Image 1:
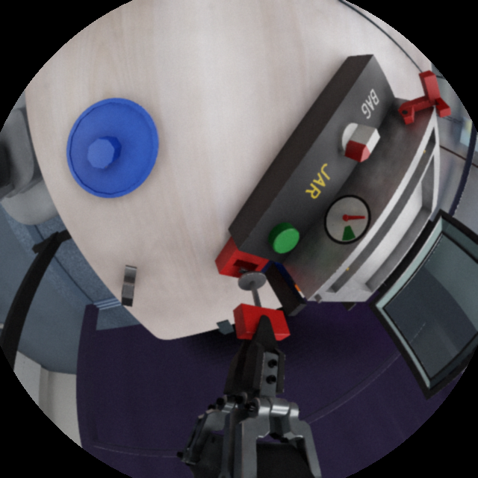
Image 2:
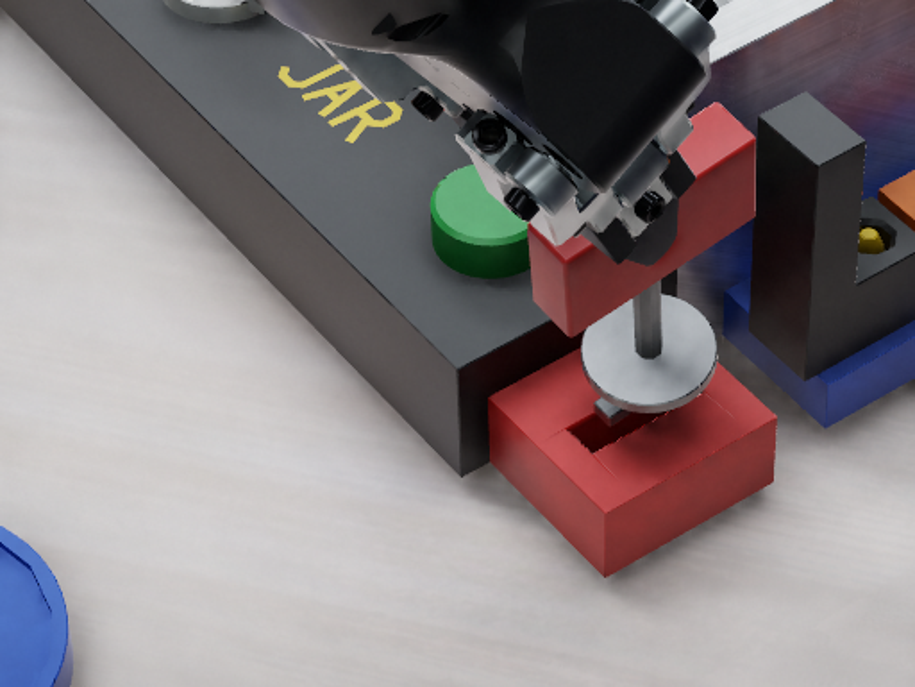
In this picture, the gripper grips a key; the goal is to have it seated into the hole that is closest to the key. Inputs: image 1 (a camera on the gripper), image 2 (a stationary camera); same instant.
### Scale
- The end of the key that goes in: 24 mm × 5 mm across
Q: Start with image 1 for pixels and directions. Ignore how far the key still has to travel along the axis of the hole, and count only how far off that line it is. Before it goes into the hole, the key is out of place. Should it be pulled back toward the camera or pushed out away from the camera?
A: Pulled back
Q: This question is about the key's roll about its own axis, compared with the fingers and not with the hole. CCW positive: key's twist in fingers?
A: -6°
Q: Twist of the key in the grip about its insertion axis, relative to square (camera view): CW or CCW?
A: CW
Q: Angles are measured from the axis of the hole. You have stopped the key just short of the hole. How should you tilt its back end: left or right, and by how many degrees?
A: Right, 10°
